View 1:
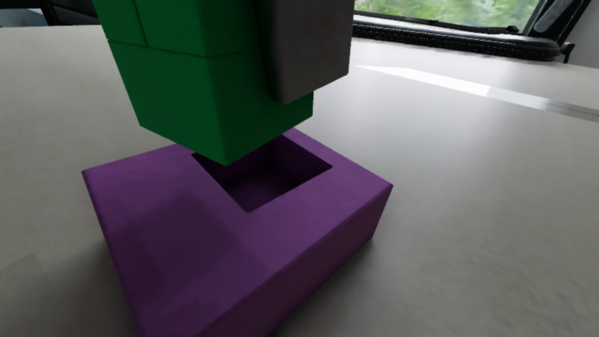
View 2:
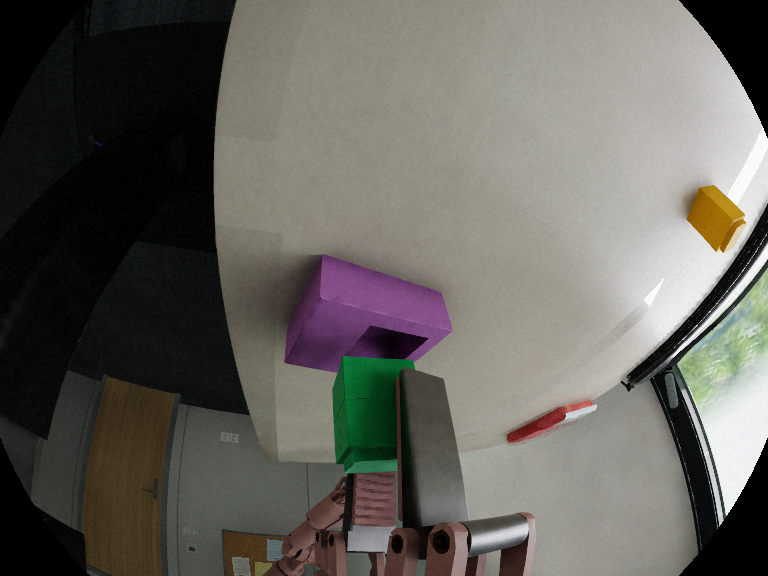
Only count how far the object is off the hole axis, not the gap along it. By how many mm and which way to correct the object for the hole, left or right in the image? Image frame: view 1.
8.4 mm right
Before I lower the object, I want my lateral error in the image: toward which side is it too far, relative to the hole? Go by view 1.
The left.
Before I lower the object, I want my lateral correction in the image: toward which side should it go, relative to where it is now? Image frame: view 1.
The right.
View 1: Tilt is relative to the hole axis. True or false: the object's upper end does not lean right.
true
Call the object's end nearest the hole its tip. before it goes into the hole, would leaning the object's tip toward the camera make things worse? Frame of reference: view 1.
yes
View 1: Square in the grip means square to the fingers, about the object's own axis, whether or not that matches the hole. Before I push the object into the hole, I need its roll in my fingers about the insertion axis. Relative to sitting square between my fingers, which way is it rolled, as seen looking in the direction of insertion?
Counterclockwise
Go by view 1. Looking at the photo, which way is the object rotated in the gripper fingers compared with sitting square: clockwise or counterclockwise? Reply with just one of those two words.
counterclockwise
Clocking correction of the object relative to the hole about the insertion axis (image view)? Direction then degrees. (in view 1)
CW 13 deg
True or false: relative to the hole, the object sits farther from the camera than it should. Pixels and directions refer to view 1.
False
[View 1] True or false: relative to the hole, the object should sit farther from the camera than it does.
True
